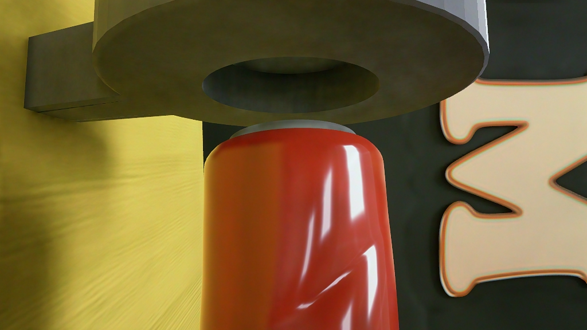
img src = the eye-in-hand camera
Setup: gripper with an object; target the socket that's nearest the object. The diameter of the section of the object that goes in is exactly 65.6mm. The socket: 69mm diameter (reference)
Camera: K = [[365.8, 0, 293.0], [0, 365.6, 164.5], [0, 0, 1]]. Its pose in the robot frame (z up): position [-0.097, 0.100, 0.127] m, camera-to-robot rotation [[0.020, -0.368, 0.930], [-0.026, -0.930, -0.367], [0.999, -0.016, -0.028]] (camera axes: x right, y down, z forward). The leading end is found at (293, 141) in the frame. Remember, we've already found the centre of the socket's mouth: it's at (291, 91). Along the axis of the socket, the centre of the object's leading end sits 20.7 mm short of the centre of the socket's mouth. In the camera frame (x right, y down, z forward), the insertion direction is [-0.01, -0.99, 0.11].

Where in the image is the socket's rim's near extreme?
(290, 56)
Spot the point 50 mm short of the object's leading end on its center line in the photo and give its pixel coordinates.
(296, 277)
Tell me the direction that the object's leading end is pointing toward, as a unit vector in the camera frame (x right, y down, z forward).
[-0.02, -0.97, 0.25]
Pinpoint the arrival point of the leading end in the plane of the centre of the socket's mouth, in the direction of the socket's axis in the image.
(292, 88)
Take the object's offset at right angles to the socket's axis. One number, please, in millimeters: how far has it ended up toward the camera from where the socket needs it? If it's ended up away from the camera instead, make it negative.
+3.4 mm
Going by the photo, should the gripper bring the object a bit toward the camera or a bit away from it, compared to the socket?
A bit away from the camera, 3.4 mm.
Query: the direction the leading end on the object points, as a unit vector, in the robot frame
[0.59, 0.81, -0.01]
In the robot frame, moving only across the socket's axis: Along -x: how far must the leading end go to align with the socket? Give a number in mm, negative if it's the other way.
-3.0
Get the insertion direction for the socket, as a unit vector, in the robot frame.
[0.47, 0.88, 0.00]
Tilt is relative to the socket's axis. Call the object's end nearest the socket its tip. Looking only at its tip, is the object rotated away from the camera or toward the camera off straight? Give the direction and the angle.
Away from the camera, 8°
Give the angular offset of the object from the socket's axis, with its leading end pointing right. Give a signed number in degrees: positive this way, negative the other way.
0
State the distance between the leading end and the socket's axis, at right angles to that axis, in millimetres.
3.5 mm
